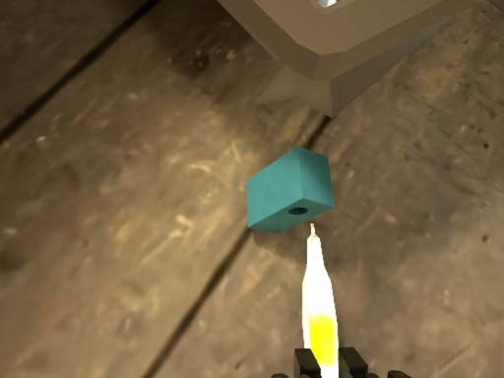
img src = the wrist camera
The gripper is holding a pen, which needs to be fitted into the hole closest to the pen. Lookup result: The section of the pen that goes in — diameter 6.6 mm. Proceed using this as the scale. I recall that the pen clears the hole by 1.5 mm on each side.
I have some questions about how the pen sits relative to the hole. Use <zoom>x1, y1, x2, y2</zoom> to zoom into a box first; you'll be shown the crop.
<zoom>270, 180, 370, 280</zoom>
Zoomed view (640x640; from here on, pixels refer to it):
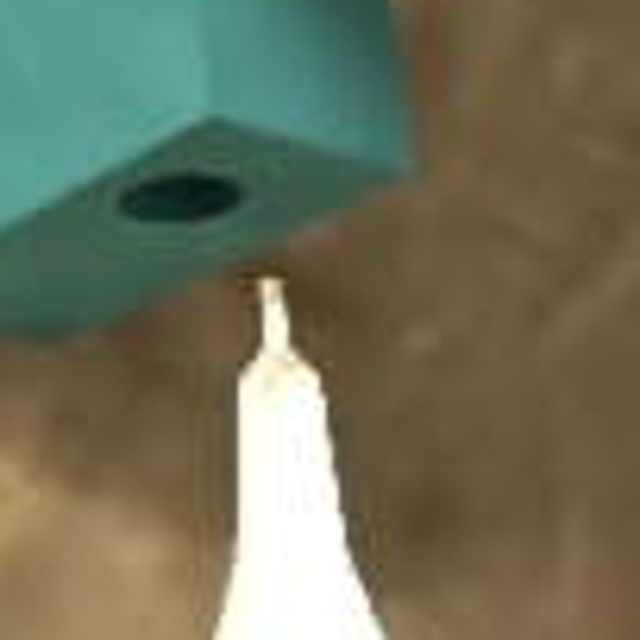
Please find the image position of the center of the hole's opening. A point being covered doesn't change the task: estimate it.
(180, 199)
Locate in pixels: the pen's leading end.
(271, 281)
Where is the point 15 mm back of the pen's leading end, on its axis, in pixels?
(286, 475)
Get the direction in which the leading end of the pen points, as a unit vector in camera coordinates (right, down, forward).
[-0.03, -0.94, 0.33]
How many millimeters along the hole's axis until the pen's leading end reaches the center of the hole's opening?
5.6 mm
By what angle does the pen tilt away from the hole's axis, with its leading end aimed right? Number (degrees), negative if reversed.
1.0
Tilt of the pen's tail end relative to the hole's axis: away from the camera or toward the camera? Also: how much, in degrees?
6.2° away
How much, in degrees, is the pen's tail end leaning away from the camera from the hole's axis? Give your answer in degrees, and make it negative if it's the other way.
6.2
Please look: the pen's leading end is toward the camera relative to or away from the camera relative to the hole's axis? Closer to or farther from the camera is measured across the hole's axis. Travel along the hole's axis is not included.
away
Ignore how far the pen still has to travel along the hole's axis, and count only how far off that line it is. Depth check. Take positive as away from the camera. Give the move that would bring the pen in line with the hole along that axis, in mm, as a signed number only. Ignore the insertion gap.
-4.2
